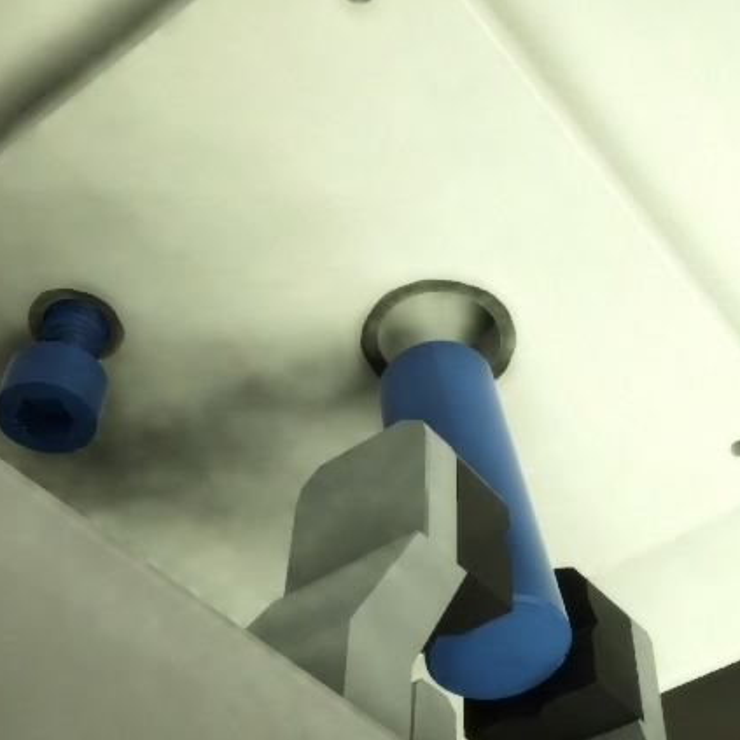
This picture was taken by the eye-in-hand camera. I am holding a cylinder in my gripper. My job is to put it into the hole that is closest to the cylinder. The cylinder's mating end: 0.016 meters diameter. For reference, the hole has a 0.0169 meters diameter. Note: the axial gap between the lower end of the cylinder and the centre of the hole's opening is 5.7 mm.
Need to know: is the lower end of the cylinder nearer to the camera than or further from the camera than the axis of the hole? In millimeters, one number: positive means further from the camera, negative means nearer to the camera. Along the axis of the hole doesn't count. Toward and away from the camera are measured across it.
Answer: 3.5

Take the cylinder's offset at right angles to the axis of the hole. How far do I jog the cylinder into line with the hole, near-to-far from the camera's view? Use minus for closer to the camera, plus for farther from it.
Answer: -3.5 mm

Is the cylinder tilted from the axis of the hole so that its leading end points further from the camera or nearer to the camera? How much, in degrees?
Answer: further, 6°

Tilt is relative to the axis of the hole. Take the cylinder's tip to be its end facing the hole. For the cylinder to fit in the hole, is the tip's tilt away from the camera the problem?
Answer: Yes

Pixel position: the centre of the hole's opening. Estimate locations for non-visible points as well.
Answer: (439, 341)

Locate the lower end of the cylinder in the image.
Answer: (435, 387)

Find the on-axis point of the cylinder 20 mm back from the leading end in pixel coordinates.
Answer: (458, 479)

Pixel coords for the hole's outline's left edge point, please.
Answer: (376, 340)

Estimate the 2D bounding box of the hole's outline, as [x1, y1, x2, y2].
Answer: [377, 292, 500, 386]

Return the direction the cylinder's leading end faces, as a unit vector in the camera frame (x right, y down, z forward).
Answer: [-0.18, -0.58, 0.79]

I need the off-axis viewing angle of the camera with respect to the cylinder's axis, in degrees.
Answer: 36°

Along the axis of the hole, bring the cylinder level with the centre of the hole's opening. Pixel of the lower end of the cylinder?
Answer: (435, 360)

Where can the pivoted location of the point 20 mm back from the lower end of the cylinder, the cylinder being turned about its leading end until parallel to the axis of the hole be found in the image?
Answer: (434, 493)

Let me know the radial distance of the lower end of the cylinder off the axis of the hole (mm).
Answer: 3.5 mm
